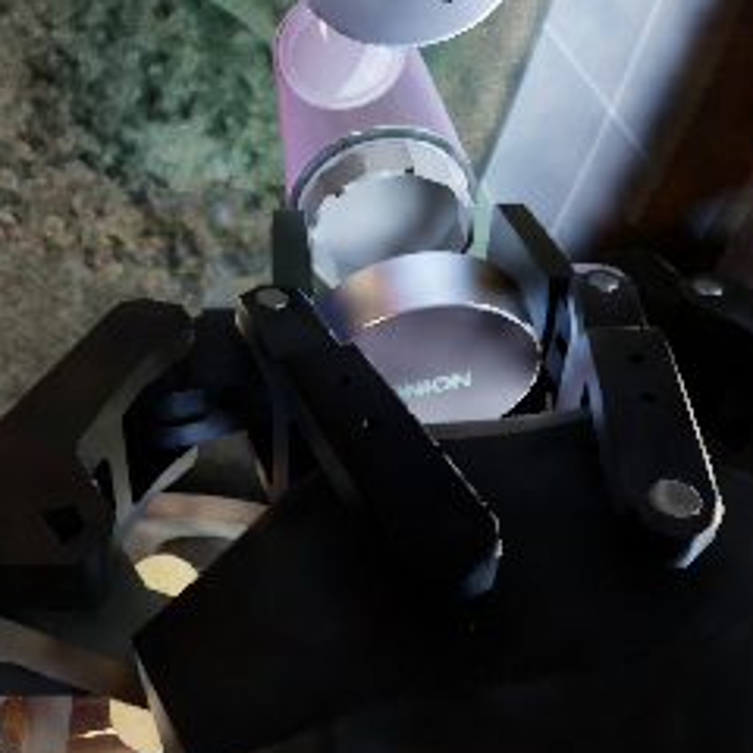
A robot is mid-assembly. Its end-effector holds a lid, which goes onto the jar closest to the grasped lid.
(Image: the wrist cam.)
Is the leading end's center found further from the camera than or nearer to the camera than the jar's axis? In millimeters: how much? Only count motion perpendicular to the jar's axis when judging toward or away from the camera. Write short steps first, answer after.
Leading end at x=415, y=333, jar at x=391, y=238
Gap along the axis ≈ 25.8 mm
Pushed straight on, it lands at x=393, y=245
Its miss has a component of 7.0 px further from the camera
Scale that way ≈ 3.38 px/mm
Offset = 7.0 / 3.38 = 2.1 mm
Final answer: 2.1 mm further
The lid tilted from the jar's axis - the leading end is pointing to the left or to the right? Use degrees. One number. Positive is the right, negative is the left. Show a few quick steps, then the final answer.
Leading end at x=415, y=333
10 mm back along its center line: x=424, y=374
If it were straight, that would be at x=425, y=373
The difference has a component of 1.2 px to the left
At about 5.51 px/mm, that's 1.2 / 5.51 = 0.2 mm
Its rear end leans asin(0.2 / 10) = 1° that way, so its leading end points to the right
Final answer: 1
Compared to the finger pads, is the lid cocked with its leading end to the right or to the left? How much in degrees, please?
0°
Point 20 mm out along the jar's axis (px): x=408, y=305
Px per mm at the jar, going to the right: 4.7
